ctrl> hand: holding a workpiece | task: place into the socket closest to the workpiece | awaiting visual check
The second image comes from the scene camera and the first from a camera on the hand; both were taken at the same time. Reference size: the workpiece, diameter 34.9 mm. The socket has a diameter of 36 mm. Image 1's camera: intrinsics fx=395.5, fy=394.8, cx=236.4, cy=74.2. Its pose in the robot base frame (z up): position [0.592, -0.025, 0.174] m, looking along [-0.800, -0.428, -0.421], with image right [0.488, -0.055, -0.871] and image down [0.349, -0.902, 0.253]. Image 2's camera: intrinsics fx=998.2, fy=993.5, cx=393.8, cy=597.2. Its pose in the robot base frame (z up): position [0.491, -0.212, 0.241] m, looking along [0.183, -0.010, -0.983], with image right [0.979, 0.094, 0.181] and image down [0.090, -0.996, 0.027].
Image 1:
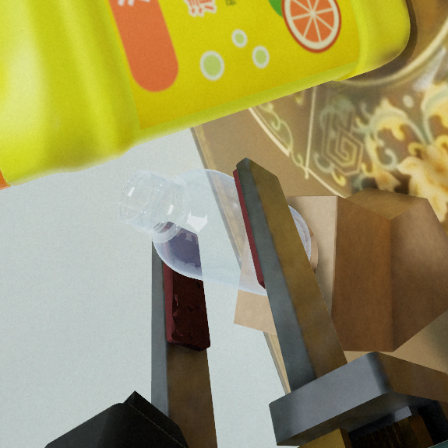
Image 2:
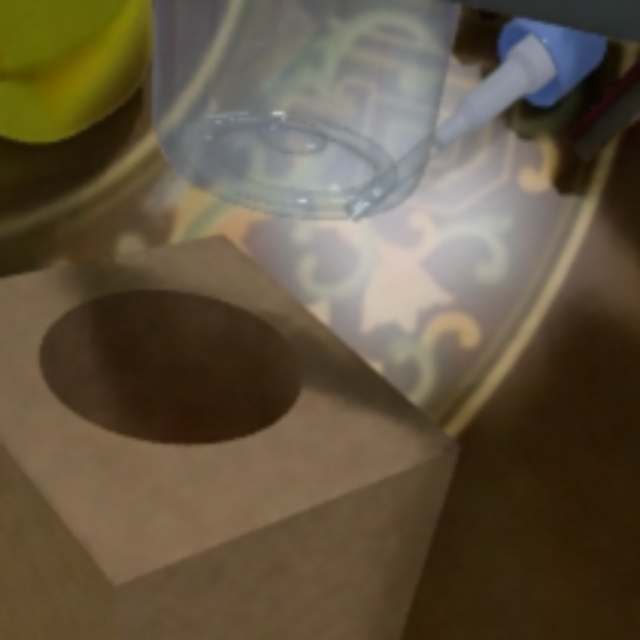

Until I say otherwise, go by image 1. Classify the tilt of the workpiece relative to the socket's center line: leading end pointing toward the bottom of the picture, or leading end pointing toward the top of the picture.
down
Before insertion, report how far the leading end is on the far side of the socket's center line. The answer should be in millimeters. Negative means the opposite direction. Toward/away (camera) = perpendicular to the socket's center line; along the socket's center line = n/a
-15.6
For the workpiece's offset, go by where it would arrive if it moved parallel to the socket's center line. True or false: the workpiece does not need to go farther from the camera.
False
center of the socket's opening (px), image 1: (285, 254)
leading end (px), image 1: (277, 249)
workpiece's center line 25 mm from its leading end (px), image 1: (238, 234)
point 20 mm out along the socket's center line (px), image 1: (258, 247)
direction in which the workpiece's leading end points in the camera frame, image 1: [0.65, 0.48, 0.59]
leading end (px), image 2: (290, 166)
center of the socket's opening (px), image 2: (174, 361)
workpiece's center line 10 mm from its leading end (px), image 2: (299, 85)
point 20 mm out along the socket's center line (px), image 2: (180, 229)
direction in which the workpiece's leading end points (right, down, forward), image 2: [-0.18, 0.70, 0.69]
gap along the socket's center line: 26.2 mm
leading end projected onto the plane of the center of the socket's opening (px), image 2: (268, 337)
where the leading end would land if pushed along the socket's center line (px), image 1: (313, 259)
